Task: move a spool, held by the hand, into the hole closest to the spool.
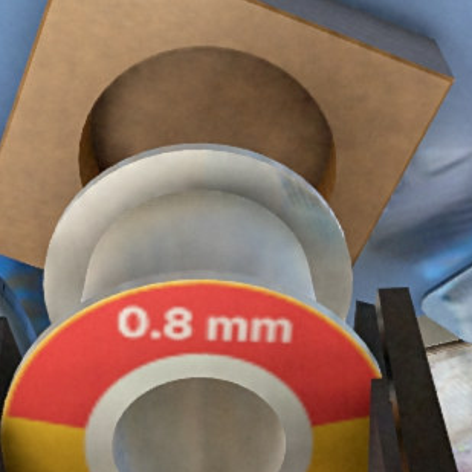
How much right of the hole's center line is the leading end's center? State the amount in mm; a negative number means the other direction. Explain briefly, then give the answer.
Leading end at (198,281), hole at (206,167)
Gap along the axis ≈ 34.0 mm
Pushed straight in, it lands at (209,183)
Its miss has a component of 4.6 px right
Scale that way ≈ 5.09 px/mm
Offset = 4.6 / 5.09 = 0.9 mm
Answer: 0.9

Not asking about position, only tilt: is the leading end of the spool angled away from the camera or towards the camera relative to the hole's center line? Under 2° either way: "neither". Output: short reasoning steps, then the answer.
Leading end at (198,281)
30 mm back along its center line: (198,405)
If it were straight, that would be at (184,408)
The difference has a component of 4.0 px towards the camera
At about 5.87 px/mm, that's 4.0 / 5.87 = 0.7 mm
Its tail end leans asin(0.7 / 30) = 1° that way, so its leading end points away from the camera
Answer: neither

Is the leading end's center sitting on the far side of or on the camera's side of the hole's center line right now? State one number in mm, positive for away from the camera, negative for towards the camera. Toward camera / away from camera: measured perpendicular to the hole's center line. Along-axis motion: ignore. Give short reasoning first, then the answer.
Leading end at (198,281), hole at (206,167)
Gap along the axis ≈ 34.0 mm
Pushed straight in, it lands at (209,183)
Its miss has a component of 15.3 px away from the camera
Scale that way ≈ 4.52 px/mm
Offset = 15.3 / 4.52 = 3.4 mm
Answer: 3.4
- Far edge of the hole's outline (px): (194,276)
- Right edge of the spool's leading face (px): (348,293)
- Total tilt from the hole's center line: 4°
